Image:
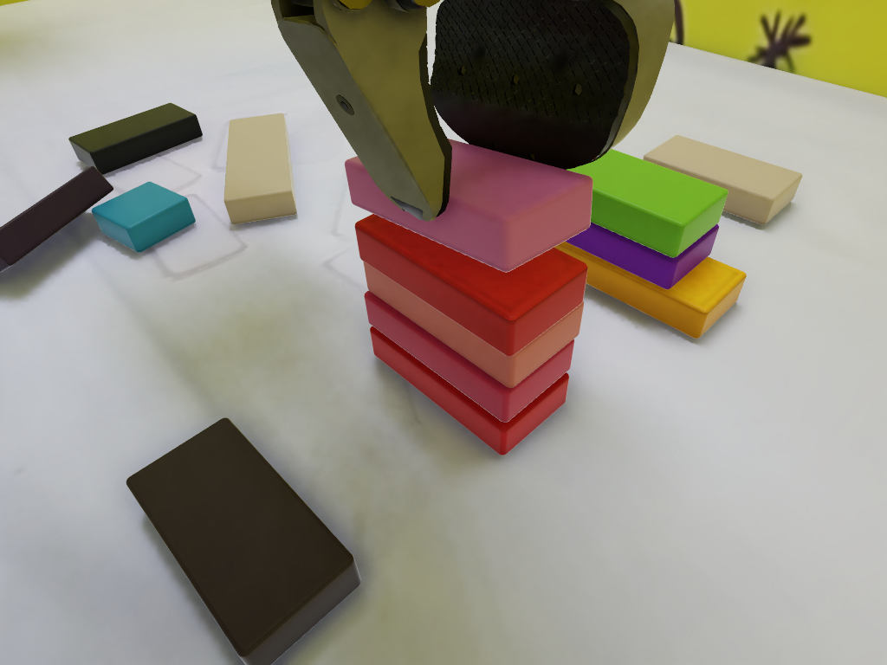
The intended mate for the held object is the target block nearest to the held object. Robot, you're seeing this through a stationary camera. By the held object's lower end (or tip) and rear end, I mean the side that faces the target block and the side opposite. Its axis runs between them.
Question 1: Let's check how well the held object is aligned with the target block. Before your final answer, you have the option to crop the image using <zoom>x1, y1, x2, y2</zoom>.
<zoom>280, 0, 690, 410</zoom>
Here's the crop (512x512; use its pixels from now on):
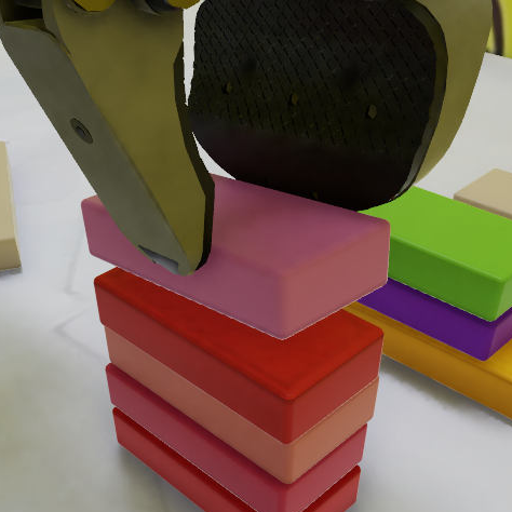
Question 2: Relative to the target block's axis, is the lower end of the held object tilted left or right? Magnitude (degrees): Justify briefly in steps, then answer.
Lower end at (226, 269)
10 mm back along its center line: (223, 222)
If it were straight, that would be at (225, 224)
The difference has a component of 2.2 px left
At about 5.1 px/mm, that's 2.2 / 5.1 = 0.4 mm
Its rear end leans asin(0.4 / 10) = 2° that way, so its lower end points right
So: right, 2°
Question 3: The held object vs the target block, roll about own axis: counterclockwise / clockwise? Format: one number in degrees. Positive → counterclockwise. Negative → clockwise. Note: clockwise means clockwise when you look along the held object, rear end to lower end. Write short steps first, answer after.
Across its lower end, its midline runs from (171, 294) to (276, 246)
Matched to the target block, that would run from (173, 294) to (275, 246)
So it's rolled about 2° clockwise
So: -2
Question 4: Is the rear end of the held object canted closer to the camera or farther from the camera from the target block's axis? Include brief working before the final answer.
Lower end at (226, 269)
10 mm back along its center line: (223, 222)
If it were straight, that would be at (225, 224)
The difference has a component of 3.3 px farther from the camera
At about 2.49 px/mm, that's 3.3 / 2.49 = 1.3 mm
Its rear end leans asin(1.3 / 10) = 7° that way, so its lower end points closer to the camera
So: farther
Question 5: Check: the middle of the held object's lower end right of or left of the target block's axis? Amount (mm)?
left, 0.5 mm
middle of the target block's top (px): (230, 301)
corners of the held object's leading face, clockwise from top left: (87, 255), (187, 216), (390, 284), (282, 344)
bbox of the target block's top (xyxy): [88, 228, 390, 401]
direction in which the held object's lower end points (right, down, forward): [0.09, 0.81, 0.58]
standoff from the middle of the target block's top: 7.7 mm
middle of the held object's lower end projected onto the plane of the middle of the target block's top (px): (227, 300)
